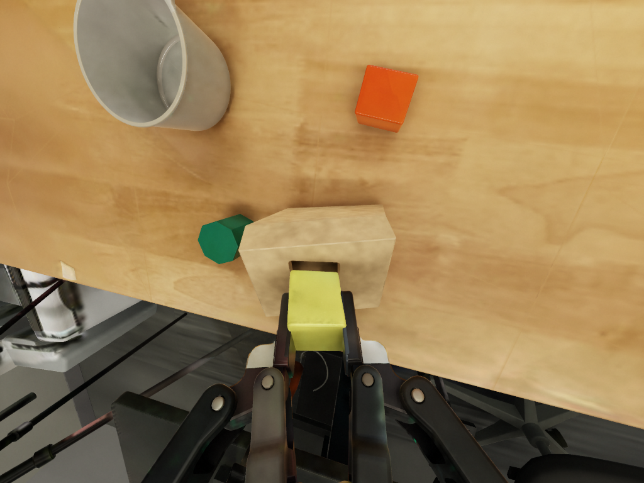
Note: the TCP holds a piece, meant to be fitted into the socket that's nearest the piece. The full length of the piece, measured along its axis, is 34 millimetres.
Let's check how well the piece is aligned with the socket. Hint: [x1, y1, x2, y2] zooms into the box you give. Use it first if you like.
[220, 230, 380, 390]
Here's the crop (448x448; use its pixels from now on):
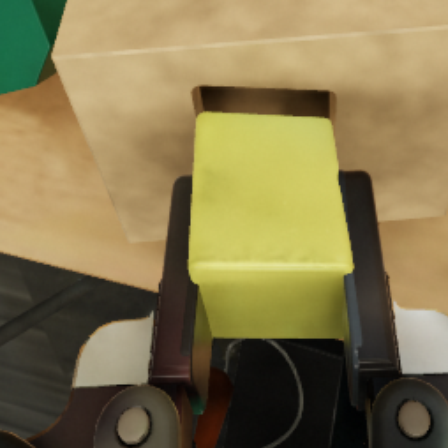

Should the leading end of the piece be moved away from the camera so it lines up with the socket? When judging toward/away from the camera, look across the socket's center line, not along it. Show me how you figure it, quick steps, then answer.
Leading end at [268, 155], socket at [268, 134]
Gap along the axis ≈ 8.6 mm
Pushed straight in, it lands at [266, 125]
Its miss has a component of 9.2 px toward the camera
Scale that way ≈ 2.7 px/mm
Offset = 9.2 / 2.7 = 3.4 mm
Answer: yes

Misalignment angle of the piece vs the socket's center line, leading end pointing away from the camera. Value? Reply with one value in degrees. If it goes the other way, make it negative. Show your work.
Leading end at [268, 155]
30 mm back along its center line: [274, 285]
If it were straight, that would be at [276, 286]
The difference has a component of 1.0 px toward the camera
At about 2.47 px/mm, that's 1.0 / 2.47 = 0.4 mm
Its tail end leans asin(0.4 / 30) = 1° that way, so its leading end points away from the camera
Answer: +1

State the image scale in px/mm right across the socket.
4.2

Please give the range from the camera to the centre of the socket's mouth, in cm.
15.0 cm

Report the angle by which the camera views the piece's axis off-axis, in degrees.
53°

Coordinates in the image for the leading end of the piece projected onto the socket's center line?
[270, 164]

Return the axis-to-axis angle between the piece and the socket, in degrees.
1°
